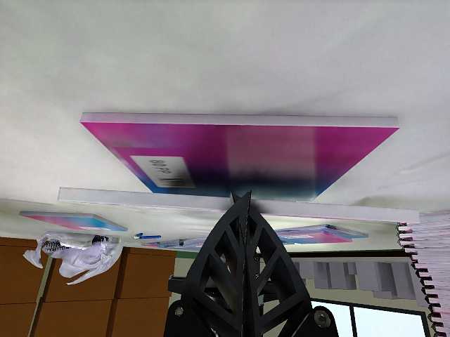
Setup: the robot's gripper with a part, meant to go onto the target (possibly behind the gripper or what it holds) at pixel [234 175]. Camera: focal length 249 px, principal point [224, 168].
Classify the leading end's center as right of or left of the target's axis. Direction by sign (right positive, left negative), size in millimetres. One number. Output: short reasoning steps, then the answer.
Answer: Leading end at [232, 204], target at [234, 175]
Gap along the axis ≈ 29.2 mm
Pushed straight on, it lands at [233, 172]
Its miss has a component of 1.1 px left
Scale that way ≈ 1.08 px/mm
Offset = 1.1 / 1.08 = 1.0 mm
So: -1.0
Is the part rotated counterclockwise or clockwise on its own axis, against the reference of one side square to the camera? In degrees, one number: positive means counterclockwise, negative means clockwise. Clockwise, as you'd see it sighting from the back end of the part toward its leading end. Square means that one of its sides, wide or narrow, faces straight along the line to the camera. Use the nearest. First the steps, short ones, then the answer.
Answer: Across its leading end, its midline runs from [121, 197] to [344, 211]
Square to the camera, that would run from [122, 197] to [346, 210]
So it's rolled about 2° clockwise
So: -2
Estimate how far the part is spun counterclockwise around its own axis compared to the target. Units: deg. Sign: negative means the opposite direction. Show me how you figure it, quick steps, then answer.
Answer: Across its leading end, its midline runs from [121, 197] to [344, 211]
Matched to the target, that would run from [122, 197] to [347, 210]
So it's rolled about 2° clockwise
So: -2
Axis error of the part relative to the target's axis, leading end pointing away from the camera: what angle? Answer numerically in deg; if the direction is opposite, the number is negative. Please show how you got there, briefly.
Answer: If it were straight, the part would be seen about 76° from end-on
It's seen about 88° from end-on
Its back end leans 88 - 76 = 12° away from the camera, so its leading end points toward the camera
So: -12
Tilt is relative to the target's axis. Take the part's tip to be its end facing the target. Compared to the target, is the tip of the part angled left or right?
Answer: Right.
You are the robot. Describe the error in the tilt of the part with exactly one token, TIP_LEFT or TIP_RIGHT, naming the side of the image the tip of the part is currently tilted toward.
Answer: TIP_RIGHT
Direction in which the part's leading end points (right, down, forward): [0.06, -0.98, 0.18]
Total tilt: 12°
